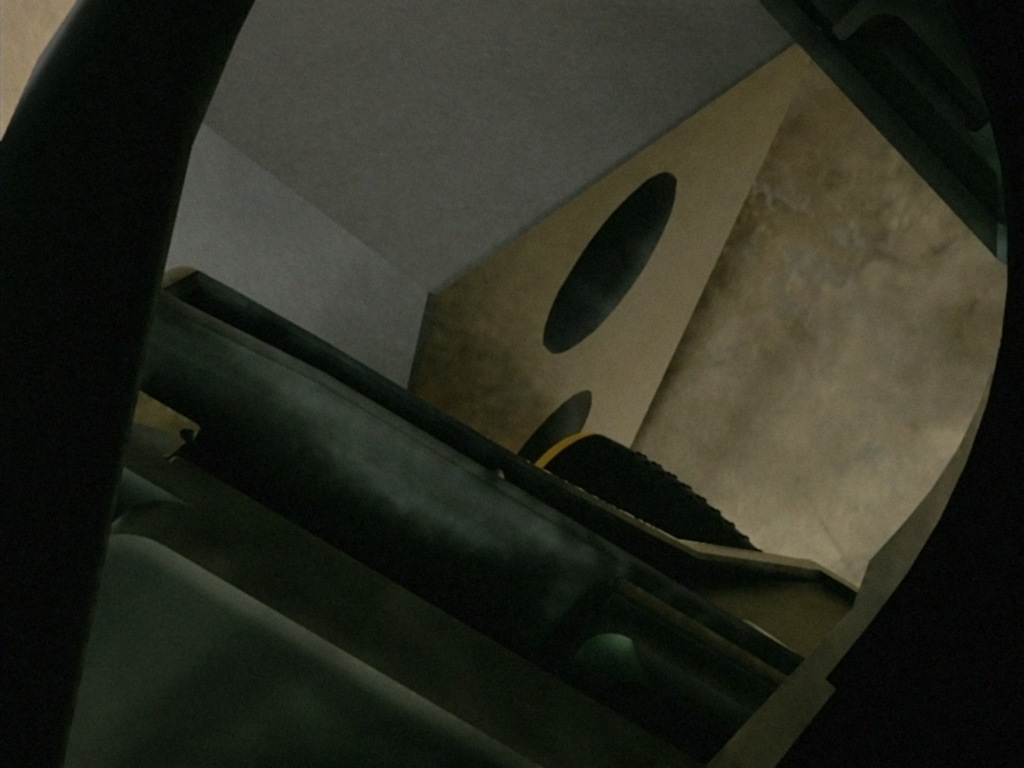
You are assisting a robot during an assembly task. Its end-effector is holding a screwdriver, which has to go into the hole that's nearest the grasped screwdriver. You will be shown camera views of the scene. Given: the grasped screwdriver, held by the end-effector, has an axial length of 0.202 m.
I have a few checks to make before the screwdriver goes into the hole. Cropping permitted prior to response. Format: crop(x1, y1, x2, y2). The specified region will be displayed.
crop(380, 290, 690, 600)
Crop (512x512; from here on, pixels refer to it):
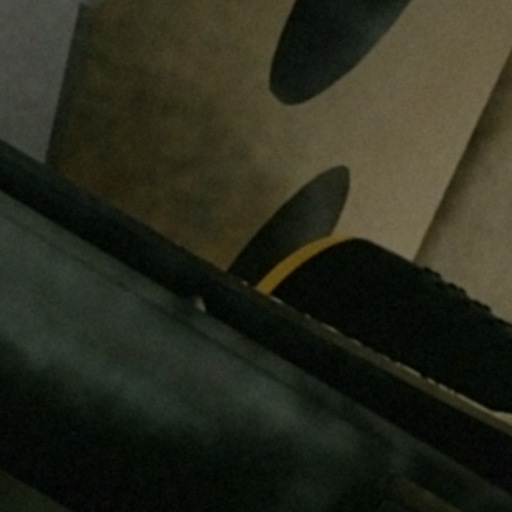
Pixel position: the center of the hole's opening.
(262, 284)
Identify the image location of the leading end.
(279, 294)
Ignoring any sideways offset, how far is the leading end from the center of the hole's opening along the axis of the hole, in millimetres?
2.1 mm
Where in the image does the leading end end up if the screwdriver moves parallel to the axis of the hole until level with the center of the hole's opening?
(264, 282)
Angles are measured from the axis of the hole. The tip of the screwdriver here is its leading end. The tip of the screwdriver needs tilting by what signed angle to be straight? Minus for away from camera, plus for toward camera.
+11.8°
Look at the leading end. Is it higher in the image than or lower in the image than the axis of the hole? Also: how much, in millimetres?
higher, 0.3 mm
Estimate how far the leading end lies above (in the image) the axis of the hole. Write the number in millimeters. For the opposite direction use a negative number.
0.3
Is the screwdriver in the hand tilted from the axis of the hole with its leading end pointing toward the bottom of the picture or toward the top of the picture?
up
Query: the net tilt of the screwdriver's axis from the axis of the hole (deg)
13.1 degrees
